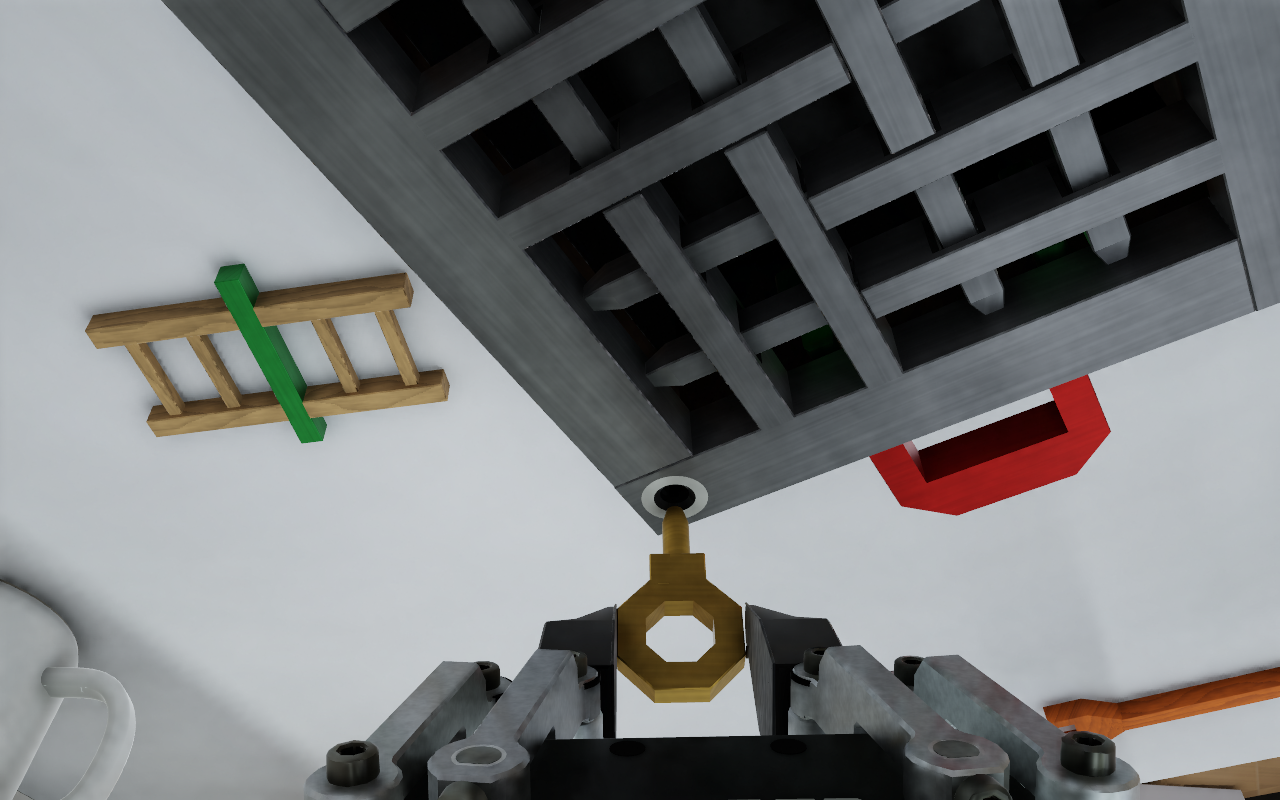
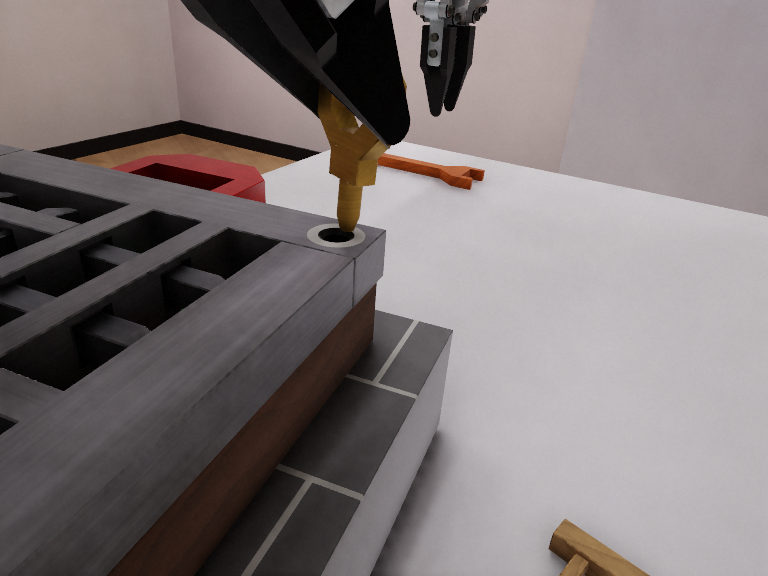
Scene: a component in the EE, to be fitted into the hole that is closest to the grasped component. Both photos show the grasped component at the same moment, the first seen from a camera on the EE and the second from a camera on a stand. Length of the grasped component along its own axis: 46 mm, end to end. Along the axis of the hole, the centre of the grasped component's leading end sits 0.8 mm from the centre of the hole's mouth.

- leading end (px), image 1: [674, 510]
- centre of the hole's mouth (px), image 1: [674, 498]
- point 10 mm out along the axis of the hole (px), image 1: [676, 533]
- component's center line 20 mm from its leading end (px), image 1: [677, 586]
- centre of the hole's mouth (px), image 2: [336, 235]
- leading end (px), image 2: [346, 229]
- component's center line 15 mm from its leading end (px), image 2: [352, 173]
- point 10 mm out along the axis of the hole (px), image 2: [337, 198]
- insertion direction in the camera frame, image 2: [-0.07, 0.87, 0.48]
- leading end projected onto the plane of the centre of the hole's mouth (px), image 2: [346, 232]
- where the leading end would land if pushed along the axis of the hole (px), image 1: [674, 507]
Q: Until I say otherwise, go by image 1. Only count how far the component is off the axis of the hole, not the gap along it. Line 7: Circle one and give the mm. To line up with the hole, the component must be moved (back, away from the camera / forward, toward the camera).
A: Forward, toward the camera, 3.3 mm
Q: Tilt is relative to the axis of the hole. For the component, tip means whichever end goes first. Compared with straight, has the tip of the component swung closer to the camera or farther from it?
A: closer
